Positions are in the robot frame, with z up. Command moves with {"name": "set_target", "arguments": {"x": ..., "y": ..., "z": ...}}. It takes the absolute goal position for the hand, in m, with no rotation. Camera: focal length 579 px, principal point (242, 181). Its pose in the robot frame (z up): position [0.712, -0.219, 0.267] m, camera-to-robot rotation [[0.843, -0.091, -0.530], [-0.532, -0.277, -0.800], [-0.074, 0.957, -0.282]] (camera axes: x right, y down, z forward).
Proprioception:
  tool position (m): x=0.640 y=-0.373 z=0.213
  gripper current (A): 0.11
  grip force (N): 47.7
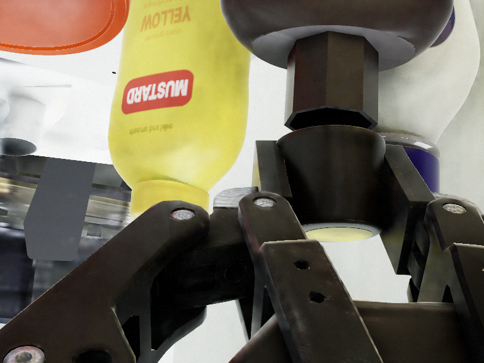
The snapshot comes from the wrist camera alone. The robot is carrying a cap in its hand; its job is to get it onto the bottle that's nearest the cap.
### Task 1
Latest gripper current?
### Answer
0.11 A
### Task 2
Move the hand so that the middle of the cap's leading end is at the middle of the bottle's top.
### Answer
{"name": "set_target", "arguments": {"x": 0.643, "y": -0.367, "z": 0.209}}
